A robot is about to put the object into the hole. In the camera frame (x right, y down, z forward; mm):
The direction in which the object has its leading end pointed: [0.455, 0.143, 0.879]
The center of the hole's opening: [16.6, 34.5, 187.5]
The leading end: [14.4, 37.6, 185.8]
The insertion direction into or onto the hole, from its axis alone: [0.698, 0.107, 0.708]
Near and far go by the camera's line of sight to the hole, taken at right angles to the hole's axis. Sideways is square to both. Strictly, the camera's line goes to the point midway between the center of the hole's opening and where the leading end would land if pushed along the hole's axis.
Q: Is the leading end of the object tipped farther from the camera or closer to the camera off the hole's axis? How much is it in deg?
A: Farther, 17°
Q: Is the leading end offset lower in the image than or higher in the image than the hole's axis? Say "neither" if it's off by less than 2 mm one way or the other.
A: Lower
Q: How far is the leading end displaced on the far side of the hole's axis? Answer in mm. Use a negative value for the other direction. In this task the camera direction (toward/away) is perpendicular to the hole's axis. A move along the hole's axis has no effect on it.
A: 1
